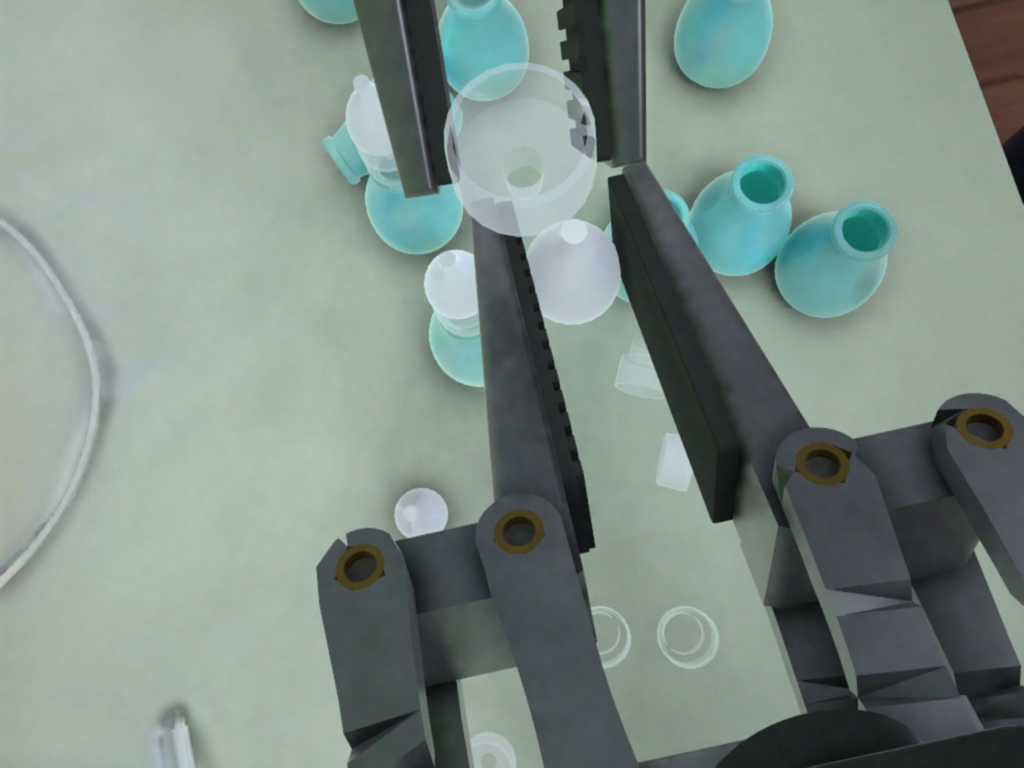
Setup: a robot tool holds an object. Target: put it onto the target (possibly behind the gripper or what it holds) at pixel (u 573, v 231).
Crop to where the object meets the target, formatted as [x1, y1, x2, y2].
[430, 100, 640, 310]
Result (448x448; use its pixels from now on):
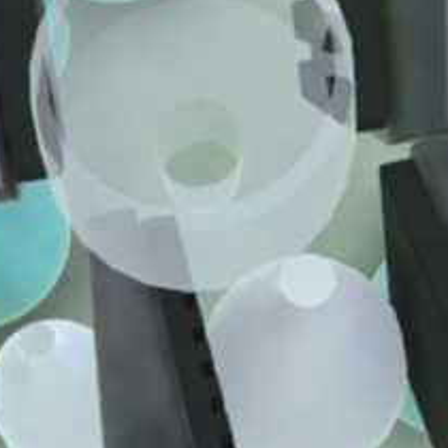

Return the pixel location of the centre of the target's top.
[306, 280]

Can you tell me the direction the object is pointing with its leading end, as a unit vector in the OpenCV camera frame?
[0.06, 0.12, 0.99]

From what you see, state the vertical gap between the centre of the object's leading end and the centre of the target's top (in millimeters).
20.9

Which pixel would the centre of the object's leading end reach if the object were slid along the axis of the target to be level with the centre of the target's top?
[213, 288]

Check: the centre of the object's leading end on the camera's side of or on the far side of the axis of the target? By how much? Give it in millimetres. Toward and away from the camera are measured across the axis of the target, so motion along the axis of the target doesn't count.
0.4 mm to the camera's side

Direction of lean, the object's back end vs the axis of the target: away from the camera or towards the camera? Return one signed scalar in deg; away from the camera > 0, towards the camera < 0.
-4

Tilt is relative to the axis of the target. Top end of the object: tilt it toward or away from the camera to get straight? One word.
away

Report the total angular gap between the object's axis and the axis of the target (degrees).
4
